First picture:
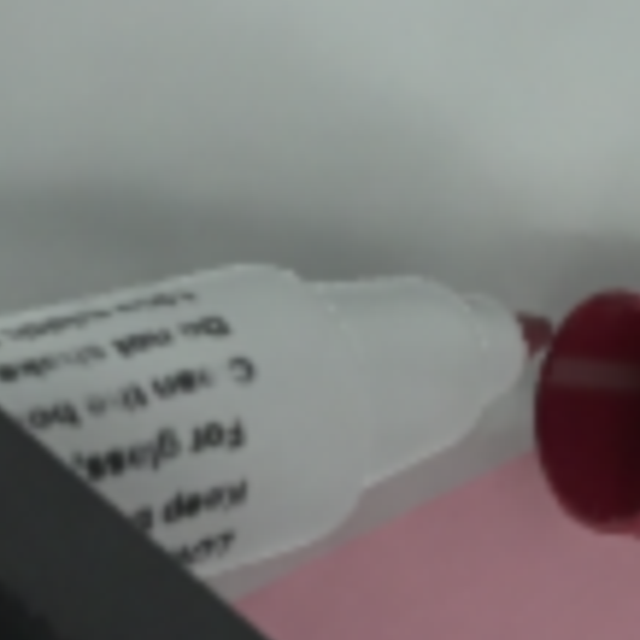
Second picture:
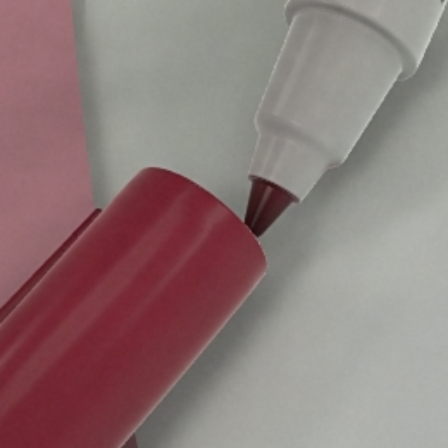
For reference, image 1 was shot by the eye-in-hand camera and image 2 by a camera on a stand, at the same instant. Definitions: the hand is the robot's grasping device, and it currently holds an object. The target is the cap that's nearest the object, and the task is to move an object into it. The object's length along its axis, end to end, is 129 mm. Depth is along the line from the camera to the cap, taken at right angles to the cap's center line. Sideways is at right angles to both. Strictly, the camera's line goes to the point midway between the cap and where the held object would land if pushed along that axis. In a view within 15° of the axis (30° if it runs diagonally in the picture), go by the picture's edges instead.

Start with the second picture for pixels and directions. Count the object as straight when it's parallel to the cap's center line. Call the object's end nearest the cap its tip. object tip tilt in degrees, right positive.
11
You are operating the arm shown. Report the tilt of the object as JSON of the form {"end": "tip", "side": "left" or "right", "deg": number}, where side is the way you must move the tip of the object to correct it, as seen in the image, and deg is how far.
{"end": "tip", "side": "left", "deg": 11}
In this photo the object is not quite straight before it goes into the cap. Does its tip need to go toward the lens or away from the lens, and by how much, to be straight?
Toward the lens, 13°
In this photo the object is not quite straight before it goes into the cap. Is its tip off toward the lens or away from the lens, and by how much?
Away from the lens, 13°
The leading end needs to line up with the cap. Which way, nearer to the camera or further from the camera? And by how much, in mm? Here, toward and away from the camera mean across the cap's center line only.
Nearer, 3.2 mm
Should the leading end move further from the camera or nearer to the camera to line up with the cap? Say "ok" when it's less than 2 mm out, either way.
Nearer
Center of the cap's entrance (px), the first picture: (607, 411)
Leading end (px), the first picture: (553, 327)
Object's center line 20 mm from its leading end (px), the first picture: (335, 386)
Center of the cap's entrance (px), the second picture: (201, 223)
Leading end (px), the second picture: (247, 241)
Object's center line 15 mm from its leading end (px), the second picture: (309, 118)
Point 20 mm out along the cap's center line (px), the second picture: (310, 92)
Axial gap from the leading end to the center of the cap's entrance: 2.9 mm
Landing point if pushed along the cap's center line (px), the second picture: (231, 261)
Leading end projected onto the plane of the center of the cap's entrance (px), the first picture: (588, 330)
